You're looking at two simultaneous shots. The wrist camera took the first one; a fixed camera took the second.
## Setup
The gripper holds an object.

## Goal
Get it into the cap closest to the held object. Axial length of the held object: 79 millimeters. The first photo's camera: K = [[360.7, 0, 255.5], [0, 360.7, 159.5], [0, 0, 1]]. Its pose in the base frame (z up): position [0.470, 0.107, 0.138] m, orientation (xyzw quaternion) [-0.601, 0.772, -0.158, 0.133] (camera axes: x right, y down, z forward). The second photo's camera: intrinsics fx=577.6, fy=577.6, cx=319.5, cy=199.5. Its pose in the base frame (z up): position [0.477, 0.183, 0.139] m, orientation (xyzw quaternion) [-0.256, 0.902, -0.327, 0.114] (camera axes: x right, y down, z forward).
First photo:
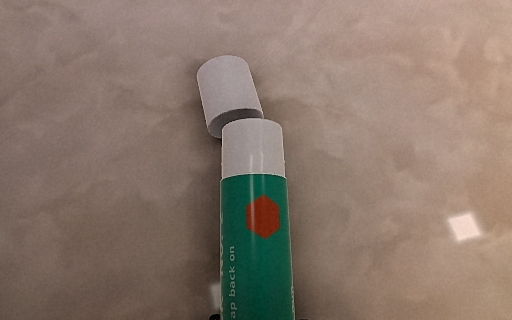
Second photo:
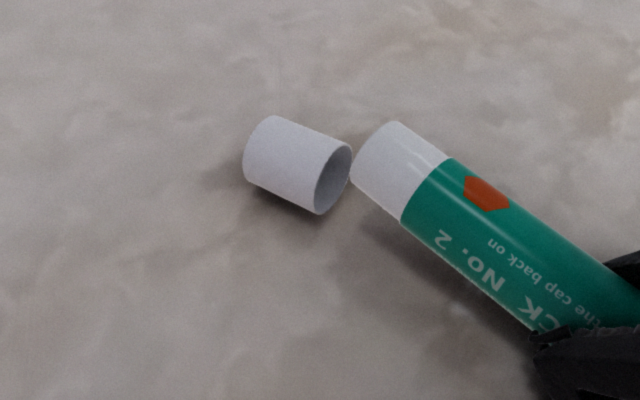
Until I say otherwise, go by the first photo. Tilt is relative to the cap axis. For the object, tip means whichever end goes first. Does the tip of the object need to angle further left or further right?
Further left

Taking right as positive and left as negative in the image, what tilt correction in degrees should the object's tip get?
-13°

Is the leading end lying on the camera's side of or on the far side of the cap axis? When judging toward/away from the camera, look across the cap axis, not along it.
Camera's side

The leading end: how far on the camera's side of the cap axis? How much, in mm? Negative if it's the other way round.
11.2

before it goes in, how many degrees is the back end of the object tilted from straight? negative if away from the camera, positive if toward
-6°

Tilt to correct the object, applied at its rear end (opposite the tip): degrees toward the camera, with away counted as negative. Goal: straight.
6°

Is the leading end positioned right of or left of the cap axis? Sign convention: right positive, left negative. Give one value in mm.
4.4

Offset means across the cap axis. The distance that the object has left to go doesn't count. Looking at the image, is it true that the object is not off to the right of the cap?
No
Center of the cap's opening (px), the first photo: (236, 124)
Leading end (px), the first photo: (252, 129)
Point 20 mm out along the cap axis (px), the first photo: (250, 178)
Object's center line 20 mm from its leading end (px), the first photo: (254, 195)
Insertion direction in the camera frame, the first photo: [-0.24, -0.89, 0.39]
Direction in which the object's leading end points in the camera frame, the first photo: [-0.03, -0.96, 0.29]
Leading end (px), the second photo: (374, 152)
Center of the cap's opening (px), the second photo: (333, 179)
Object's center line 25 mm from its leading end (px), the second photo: (460, 217)
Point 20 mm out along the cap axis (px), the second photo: (404, 211)
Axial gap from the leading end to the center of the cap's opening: 9.6 mm
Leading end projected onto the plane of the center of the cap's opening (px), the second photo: (339, 137)
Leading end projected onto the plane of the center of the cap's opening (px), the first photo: (244, 103)

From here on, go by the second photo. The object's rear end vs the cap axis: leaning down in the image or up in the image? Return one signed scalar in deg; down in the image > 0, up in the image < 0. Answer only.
14

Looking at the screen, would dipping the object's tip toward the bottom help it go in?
Yes

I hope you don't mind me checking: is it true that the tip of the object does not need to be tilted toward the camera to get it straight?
No

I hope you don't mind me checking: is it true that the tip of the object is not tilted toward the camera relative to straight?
Yes

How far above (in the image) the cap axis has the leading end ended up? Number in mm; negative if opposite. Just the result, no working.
10.0

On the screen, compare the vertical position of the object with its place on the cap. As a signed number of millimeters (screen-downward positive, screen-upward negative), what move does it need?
+10.0 mm
